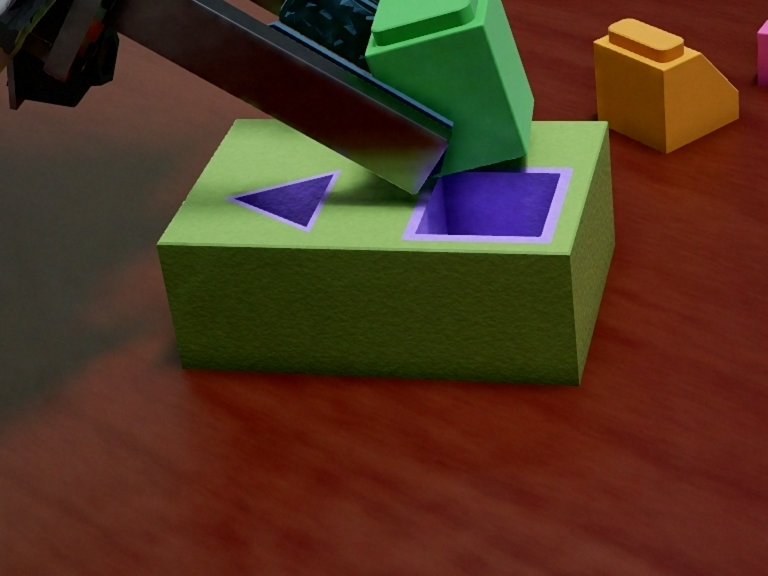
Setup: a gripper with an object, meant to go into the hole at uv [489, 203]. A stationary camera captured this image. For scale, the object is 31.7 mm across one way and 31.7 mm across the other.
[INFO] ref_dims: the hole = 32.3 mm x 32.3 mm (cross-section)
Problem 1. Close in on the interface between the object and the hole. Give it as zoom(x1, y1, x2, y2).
zoom(300, 0, 670, 370)
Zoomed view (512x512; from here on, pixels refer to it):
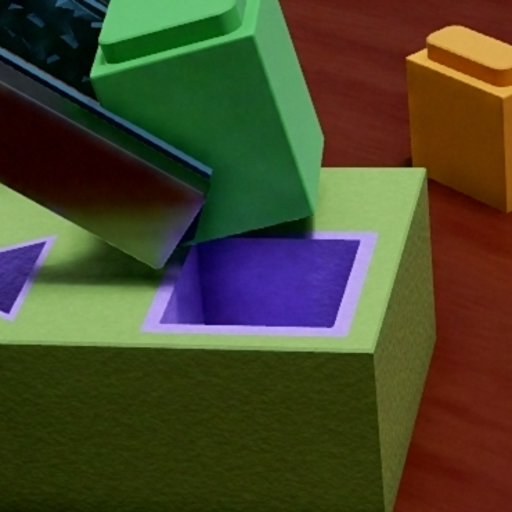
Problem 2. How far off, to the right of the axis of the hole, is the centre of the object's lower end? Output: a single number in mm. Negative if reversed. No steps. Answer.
-2.2
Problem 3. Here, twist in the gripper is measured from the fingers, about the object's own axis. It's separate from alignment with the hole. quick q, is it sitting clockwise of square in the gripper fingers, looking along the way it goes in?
no
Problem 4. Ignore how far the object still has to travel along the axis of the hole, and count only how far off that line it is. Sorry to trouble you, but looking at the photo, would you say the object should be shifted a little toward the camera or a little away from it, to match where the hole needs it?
toward
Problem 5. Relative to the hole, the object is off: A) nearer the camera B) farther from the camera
B
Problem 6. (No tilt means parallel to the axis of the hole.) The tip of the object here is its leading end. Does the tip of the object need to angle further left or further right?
Further left
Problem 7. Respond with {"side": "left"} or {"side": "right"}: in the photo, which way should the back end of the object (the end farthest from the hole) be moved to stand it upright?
{"side": "right"}
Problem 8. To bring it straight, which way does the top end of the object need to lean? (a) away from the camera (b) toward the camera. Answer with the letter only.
b
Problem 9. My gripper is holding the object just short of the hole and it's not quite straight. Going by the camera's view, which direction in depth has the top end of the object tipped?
Away from the camera
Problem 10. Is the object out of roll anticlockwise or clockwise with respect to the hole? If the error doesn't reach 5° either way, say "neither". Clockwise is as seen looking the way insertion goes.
anticlockwise
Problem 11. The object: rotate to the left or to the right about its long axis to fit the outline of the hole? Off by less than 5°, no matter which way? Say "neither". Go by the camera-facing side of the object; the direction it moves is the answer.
left
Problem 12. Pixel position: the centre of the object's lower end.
(241, 195)
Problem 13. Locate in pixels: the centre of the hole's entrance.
(261, 281)
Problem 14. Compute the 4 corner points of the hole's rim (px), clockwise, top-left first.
(195, 237), (361, 239), (333, 327), (158, 323)
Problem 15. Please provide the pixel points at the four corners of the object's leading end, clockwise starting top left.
(172, 176), (324, 137), (315, 215), (155, 254)
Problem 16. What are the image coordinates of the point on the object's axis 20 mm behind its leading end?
(209, 105)
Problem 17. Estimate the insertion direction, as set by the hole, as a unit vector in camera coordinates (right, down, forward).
[0.12, 0.84, 0.53]
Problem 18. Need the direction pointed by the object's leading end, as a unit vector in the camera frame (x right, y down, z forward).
[0.33, 0.81, 0.48]
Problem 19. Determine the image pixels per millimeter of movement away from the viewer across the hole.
2.7
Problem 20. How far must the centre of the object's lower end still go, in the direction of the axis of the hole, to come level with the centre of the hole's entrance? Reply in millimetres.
5.8 mm
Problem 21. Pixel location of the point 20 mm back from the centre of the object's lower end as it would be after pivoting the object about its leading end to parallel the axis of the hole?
(232, 101)
